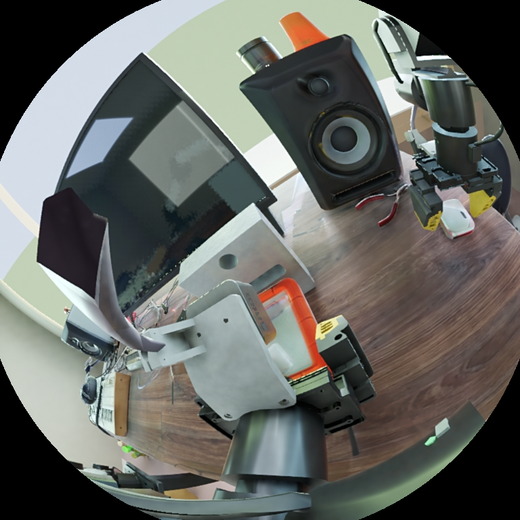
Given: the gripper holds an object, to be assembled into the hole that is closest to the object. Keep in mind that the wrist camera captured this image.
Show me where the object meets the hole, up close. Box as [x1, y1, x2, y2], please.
[180, 230, 360, 410]
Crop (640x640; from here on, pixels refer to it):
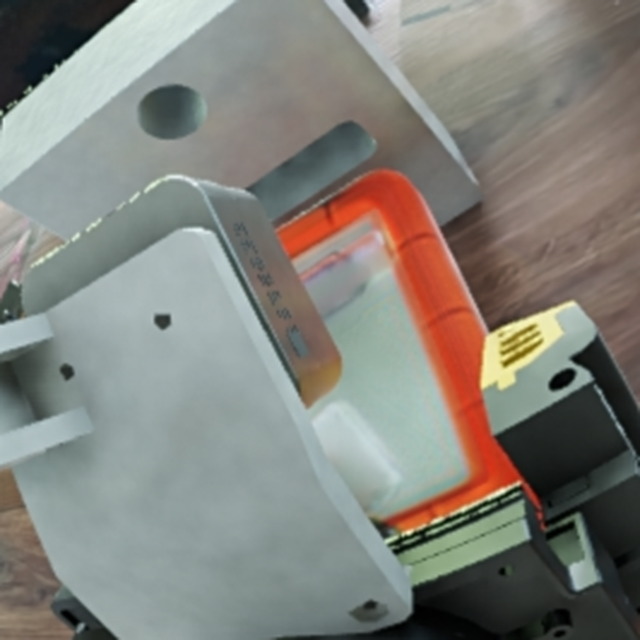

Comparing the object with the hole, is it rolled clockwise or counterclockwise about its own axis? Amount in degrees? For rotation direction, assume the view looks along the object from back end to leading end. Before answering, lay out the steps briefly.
Across its leading end, its midline runs from (234, 271) to (387, 176)
Matched to the hole, that would run from (235, 272) to (386, 175)
So it's rolled about 1° clockwise
Answer: 1° clockwise

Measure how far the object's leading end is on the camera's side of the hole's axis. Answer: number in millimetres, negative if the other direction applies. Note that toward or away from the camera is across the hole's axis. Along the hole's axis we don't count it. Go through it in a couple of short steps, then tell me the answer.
Leading end at (308, 226), hole at (275, 195)
Gap along the axis ≈ 14.2 mm
Pushed straight in, it lands at (298, 198)
Its miss has a component of 10.0 px away from the camera
Scale that way ≈ 1.78 px/mm
Offset = 10.0 / 1.78 = 5.6 mm
Answer: -5.6

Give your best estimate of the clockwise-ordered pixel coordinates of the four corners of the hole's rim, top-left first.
(171, 238), (351, 115), (382, 148), (210, 262)

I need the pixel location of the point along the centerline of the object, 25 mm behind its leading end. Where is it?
(326, 281)

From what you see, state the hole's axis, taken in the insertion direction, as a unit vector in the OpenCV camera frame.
[-0.22, -0.62, 0.75]

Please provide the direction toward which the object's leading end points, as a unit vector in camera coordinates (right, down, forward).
[-0.22, -0.63, 0.75]

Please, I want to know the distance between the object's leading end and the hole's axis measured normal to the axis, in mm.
9.9
